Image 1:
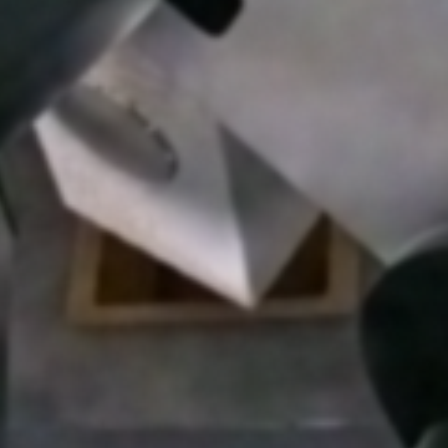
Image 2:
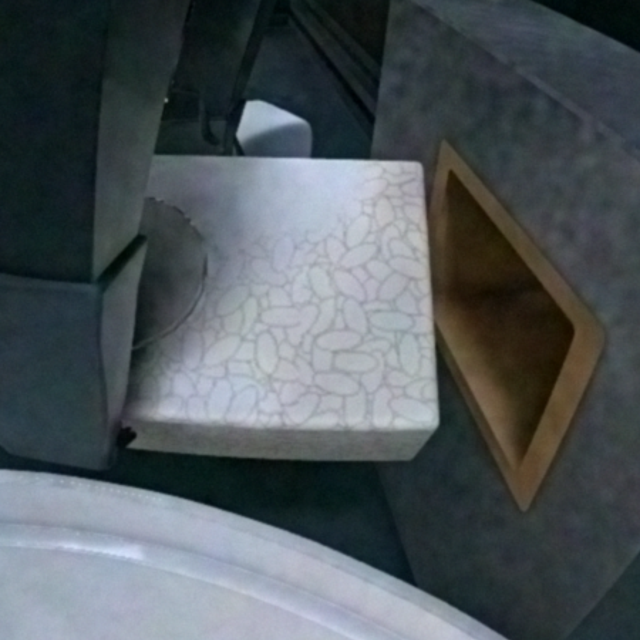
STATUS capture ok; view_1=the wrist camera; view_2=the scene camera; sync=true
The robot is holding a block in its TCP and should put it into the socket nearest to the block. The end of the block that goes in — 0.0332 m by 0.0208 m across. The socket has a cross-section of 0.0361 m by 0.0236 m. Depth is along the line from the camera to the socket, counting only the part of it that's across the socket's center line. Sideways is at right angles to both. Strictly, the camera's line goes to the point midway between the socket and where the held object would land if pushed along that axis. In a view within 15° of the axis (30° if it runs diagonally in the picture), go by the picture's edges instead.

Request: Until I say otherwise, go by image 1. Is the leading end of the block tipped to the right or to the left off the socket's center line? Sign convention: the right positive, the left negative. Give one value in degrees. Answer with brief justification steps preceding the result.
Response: Leading end at (196, 203)
30 mm back along its center line: (167, 83)
If it were straight, that would be at (118, 97)
The difference has a component of 48.6 px to the right
At about 7.97 px/mm, that's 48.6 / 7.97 = 6.1 mm
Its rear end leans asin(6.1 / 30) = 12° that way, so its leading end points to the left
Final answer: -12
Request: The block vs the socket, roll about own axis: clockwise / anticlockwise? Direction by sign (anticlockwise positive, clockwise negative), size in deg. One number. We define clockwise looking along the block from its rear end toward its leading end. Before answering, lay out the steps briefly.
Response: Across its leading end, its midline runs from (154, 258) to (236, 150)
Matched to the socket, that would run from (188, 267) to (203, 142)
So it's rolled about 28° clockwise
Final answer: -28
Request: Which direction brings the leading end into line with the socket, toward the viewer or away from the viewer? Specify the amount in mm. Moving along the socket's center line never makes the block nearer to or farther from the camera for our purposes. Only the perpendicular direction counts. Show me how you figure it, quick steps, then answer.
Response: Image 1: leading end at (196, 203), socket at (213, 228)
Image 2: leading end at (419, 316), socket at (482, 311)
Let g be the gap along the axis, d the offset away from image 1's camera, and s the offset to the right in image 1
s ≈ 0.1 mm
In image 1 it looks 4.4 mm out along the axis: 0.53 g + 0.85 d = 4.4
In image 2 it looks 7.8 mm out along the axis: 0.9 g + 0.02 d + 0.43 s = 7.8
Solving: g = 8.6 mm, d = -0.2 mm
Final answer: 0.2 mm away
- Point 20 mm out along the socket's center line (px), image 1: (167, 166)
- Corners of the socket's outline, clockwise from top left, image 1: (112, 167), (335, 149), (327, 296), (92, 306)
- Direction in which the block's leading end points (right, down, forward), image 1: [0.12, 0.62, 0.78]
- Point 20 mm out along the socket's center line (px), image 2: (329, 324)
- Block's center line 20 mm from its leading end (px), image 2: (258, 312)
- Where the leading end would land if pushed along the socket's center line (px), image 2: (481, 310)
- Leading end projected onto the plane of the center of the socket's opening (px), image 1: (215, 228)
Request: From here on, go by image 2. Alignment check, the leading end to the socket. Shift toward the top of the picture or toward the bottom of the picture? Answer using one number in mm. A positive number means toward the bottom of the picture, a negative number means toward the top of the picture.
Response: 0.2
